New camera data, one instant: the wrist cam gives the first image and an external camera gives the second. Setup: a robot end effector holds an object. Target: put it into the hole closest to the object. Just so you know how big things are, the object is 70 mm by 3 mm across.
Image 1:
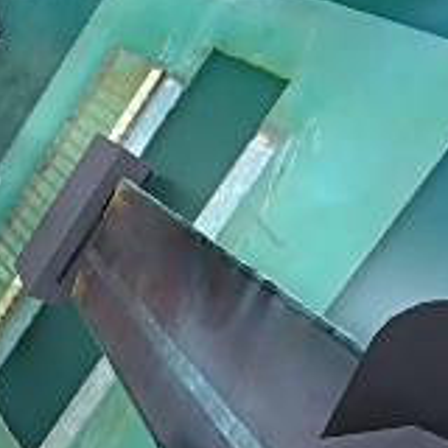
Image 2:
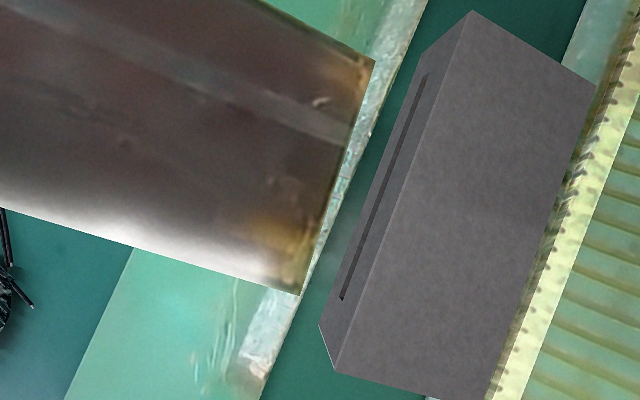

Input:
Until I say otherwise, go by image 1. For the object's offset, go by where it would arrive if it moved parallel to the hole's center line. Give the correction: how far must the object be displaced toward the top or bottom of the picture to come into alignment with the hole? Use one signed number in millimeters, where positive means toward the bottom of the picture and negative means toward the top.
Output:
+1.7 mm
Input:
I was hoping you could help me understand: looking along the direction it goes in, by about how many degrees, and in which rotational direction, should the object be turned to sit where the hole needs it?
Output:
10° clockwise
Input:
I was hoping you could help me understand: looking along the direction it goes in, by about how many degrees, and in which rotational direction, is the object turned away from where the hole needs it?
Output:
10° counterclockwise
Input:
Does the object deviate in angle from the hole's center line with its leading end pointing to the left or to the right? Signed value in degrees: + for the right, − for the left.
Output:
1
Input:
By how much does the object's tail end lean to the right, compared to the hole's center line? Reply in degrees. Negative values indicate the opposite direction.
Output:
-1
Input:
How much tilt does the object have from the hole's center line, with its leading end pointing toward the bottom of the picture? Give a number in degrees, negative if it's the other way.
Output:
1
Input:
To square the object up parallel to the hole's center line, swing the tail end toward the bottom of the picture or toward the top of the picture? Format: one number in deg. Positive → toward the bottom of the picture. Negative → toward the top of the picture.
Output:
1
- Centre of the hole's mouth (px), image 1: (90, 231)
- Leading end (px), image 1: (97, 237)
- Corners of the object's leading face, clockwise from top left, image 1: (121, 176), (126, 178), (74, 295), (69, 294)
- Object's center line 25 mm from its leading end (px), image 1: (111, 254)
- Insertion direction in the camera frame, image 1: [-0.42, -0.37, 0.83]
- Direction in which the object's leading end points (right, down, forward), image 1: [-0.40, -0.35, 0.85]
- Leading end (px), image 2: (340, 169)
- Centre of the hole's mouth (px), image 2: (384, 185)
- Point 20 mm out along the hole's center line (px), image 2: (321, 158)
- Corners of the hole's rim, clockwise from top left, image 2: (422, 76), (430, 71), (342, 301), (338, 296)
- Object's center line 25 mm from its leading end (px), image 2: (253, 132)
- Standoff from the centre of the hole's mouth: 14.3 mm
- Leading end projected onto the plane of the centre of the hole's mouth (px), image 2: (384, 188)
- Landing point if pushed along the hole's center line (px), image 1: (89, 229)
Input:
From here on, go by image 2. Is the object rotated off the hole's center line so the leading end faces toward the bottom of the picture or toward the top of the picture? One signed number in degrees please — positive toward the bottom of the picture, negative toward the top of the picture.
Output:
0
